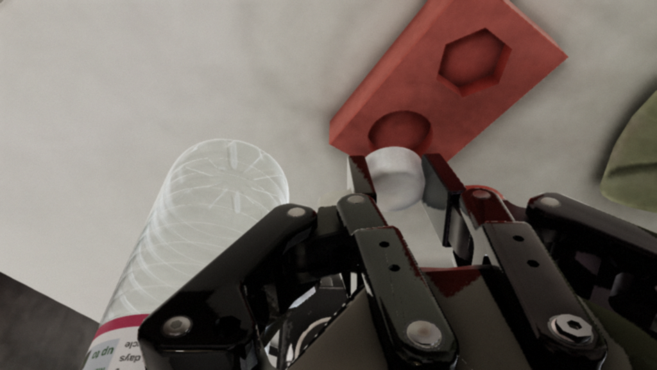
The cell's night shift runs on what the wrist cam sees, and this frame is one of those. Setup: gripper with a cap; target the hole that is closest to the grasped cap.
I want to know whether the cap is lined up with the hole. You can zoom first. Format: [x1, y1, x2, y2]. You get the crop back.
[300, 70, 460, 230]
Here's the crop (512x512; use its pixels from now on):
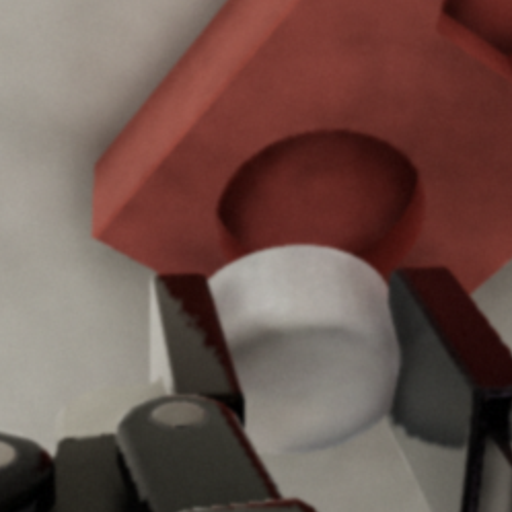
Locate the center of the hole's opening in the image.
(319, 217)
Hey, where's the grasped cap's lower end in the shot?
(288, 321)
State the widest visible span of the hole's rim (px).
212
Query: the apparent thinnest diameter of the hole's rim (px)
164
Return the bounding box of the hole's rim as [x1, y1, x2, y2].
[215, 129, 426, 296]
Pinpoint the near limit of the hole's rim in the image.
(308, 131)
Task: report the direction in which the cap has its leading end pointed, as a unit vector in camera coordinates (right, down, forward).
[-0.01, -0.74, 0.67]
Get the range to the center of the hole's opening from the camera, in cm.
18.5 cm
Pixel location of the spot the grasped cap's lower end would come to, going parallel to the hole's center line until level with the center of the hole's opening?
(279, 249)
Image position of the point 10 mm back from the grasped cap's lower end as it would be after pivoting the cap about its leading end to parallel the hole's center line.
(294, 373)
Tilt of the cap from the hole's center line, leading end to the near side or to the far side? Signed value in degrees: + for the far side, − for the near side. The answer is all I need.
-4
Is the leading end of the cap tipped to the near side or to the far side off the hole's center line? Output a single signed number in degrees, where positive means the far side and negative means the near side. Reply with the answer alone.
-4
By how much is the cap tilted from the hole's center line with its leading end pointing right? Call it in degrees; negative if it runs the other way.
-1
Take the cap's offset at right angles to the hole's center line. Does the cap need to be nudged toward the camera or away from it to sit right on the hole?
Toward it
